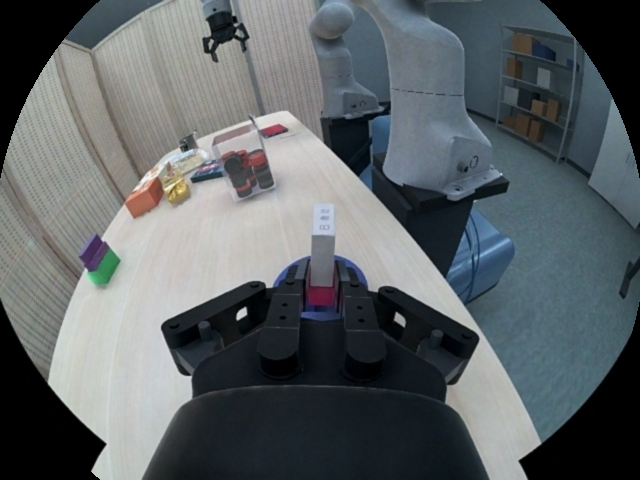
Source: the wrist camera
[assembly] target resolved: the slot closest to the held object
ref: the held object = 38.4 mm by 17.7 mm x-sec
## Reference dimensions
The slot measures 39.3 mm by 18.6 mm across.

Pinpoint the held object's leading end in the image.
(321, 285)

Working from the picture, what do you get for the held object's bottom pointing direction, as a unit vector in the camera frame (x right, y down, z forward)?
[-0.02, 0.76, 0.65]

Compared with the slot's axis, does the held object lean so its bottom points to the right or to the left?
Left

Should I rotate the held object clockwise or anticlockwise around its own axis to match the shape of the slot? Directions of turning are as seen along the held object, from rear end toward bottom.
Clockwise

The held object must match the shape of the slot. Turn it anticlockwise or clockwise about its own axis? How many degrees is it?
Clockwise, 3.8°

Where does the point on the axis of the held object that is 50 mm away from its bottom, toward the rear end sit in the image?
(323, 236)

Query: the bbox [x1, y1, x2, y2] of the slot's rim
[303, 271, 330, 311]

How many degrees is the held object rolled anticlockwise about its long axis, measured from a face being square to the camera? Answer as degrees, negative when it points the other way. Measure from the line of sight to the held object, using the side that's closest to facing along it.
0.3

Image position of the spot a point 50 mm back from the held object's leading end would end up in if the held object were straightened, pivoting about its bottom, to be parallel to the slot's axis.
(309, 240)

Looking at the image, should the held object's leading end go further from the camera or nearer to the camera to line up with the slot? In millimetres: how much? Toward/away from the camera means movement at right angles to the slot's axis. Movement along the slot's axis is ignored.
Further, 1.0 mm

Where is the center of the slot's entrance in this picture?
(317, 290)

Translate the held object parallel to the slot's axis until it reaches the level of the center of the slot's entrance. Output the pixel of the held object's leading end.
(322, 290)

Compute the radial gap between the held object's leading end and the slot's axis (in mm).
4.3 mm
